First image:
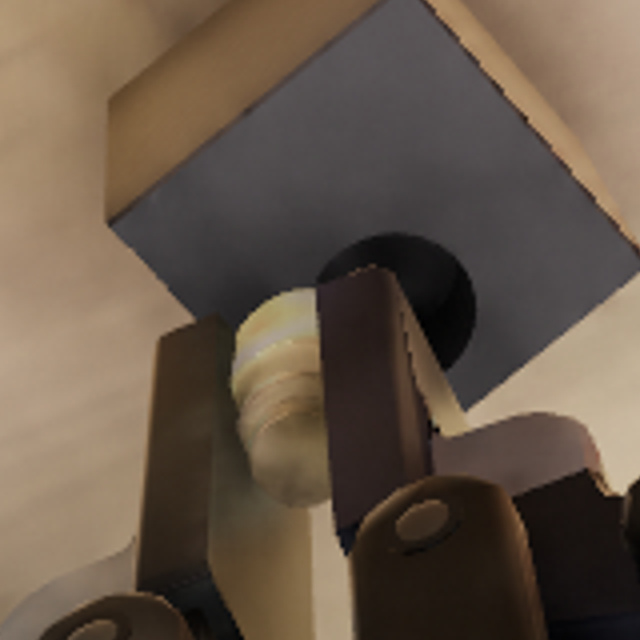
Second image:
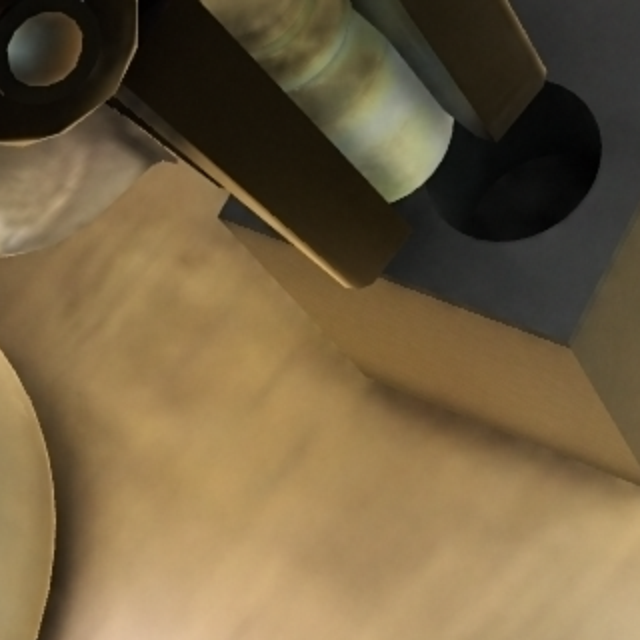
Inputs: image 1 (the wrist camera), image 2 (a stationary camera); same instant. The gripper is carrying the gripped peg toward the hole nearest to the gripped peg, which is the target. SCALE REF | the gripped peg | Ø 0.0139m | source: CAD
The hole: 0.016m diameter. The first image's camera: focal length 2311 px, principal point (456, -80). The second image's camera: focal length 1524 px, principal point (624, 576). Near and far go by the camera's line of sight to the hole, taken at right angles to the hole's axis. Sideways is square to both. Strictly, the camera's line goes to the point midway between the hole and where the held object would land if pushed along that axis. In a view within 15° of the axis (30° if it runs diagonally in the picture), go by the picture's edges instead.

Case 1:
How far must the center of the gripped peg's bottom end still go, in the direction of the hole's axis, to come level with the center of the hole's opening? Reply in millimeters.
10 mm

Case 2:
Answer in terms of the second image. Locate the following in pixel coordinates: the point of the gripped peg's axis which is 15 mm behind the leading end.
(286, 30)

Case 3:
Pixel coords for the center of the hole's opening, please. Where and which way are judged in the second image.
(512, 159)

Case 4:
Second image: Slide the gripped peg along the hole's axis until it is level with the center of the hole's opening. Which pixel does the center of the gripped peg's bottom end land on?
(423, 198)

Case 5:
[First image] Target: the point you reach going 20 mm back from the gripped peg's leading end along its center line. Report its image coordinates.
(302, 457)

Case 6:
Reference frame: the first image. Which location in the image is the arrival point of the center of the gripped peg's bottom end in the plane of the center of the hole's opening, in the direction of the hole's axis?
(301, 311)

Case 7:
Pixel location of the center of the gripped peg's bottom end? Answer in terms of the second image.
(382, 136)

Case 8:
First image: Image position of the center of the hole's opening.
(391, 313)

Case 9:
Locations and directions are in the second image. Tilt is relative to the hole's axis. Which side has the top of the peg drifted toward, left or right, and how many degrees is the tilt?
Left, 6°

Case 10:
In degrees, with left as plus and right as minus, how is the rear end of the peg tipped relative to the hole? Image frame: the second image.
+6°

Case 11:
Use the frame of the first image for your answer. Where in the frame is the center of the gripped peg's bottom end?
(309, 356)

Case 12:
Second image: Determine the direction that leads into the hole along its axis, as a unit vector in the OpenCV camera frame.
[0.22, 0.28, 0.93]

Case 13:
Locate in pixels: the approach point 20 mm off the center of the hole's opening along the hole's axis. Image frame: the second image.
(435, 15)

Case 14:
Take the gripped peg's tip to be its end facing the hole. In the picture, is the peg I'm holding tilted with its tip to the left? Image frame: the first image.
No

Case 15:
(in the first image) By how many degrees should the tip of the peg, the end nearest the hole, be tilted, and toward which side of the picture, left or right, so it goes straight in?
6° to the left

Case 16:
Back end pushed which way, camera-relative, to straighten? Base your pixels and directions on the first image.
Away from the camera.

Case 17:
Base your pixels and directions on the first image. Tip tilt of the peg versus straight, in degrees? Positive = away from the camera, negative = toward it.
+2°
